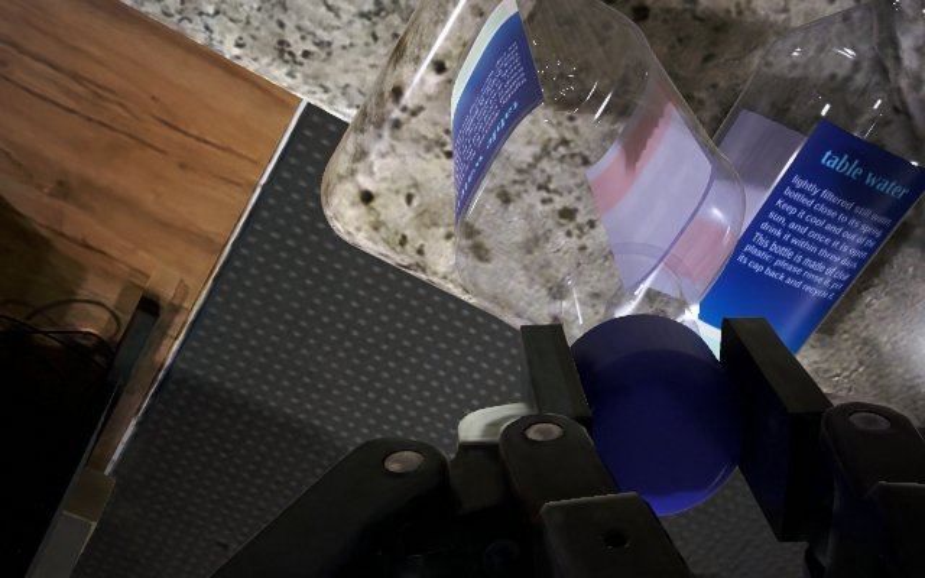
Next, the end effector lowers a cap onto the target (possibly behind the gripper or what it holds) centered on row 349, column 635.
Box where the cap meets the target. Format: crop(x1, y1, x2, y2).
crop(470, 230, 810, 570)
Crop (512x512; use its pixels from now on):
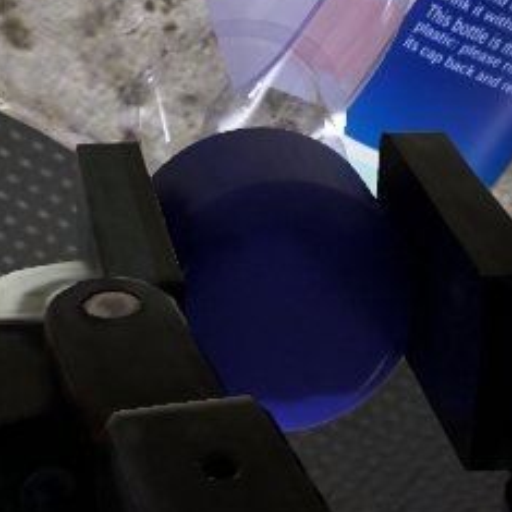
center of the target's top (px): (250, 180)
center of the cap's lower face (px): (250, 246)
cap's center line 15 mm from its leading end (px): (276, 303)
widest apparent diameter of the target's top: 197 px
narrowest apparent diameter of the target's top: 156 px
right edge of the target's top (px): (347, 152)
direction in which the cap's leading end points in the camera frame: [-0.02, -0.32, 0.95]
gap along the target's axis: 13 mm
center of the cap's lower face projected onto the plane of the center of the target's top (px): (231, 182)
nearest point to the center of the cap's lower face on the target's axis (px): (270, 243)
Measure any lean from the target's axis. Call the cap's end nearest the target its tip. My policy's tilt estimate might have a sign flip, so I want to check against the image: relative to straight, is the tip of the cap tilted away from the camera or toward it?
The tip is tilted away from the camera.
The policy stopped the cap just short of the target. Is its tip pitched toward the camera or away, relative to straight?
Its tip is pitched away from the camera.
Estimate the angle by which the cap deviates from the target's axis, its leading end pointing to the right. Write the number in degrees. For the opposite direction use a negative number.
-4
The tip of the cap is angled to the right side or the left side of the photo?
It is angled to the left side.
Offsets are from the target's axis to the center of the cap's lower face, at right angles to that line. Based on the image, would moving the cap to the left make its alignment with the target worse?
Yes
